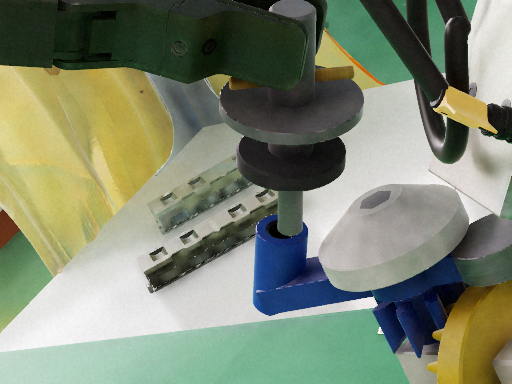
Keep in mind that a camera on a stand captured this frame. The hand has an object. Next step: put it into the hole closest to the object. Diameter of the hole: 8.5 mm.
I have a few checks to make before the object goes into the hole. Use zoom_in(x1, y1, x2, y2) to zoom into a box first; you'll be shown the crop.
zoom_in(220, 110, 380, 270)
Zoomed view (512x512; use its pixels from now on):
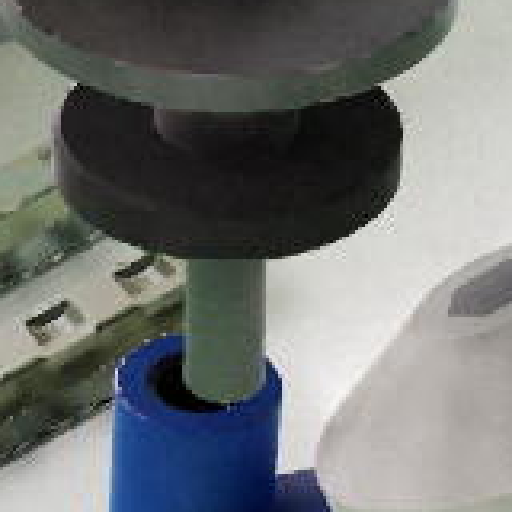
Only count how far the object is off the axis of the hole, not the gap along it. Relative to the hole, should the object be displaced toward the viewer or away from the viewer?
Away from the viewer
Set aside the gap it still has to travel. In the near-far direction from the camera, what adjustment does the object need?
Move it farther from the camera.
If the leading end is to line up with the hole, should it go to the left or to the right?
left
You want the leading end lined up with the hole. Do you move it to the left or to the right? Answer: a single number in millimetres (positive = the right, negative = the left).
-2.5
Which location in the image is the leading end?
[224, 386]
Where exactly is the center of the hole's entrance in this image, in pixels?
[199, 382]
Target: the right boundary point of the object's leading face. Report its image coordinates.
[264, 386]
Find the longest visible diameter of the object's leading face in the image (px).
80
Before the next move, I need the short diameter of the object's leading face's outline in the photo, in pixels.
45
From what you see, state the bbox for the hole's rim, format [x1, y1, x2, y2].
[156, 357, 242, 408]
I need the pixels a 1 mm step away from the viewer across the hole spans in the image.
5.8
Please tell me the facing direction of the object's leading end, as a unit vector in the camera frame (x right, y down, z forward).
[0.00, 0.84, 0.54]
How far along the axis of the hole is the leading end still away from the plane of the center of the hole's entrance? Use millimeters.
3.1 mm
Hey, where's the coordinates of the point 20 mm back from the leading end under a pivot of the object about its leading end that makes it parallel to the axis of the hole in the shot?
[229, 220]
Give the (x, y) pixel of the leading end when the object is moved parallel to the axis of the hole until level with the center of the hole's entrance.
[223, 411]
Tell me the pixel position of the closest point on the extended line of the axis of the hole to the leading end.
[199, 357]
